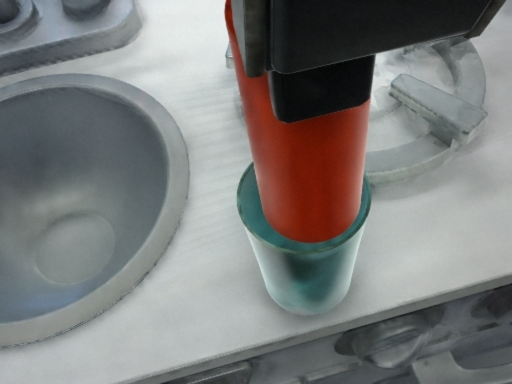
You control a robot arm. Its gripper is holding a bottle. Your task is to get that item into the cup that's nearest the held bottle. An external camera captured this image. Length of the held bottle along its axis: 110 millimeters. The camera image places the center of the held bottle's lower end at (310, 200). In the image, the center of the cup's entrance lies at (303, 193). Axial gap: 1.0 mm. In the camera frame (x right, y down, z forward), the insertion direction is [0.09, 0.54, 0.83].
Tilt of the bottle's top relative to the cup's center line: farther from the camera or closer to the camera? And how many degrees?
0°
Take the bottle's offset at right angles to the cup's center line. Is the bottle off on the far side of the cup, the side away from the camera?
No
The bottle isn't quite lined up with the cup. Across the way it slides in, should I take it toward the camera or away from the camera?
away
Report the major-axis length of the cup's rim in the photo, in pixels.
128 px
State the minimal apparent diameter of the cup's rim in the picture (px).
107 px
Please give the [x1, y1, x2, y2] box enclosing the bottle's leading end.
[262, 160, 360, 244]
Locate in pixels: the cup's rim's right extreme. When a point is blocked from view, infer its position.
(368, 191)
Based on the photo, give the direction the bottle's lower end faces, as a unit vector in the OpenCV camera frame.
[0.10, 0.54, 0.83]
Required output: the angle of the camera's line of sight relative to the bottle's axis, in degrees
32°
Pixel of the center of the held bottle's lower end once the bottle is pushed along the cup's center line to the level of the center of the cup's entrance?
(310, 202)
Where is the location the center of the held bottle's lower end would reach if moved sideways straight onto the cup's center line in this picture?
(303, 191)
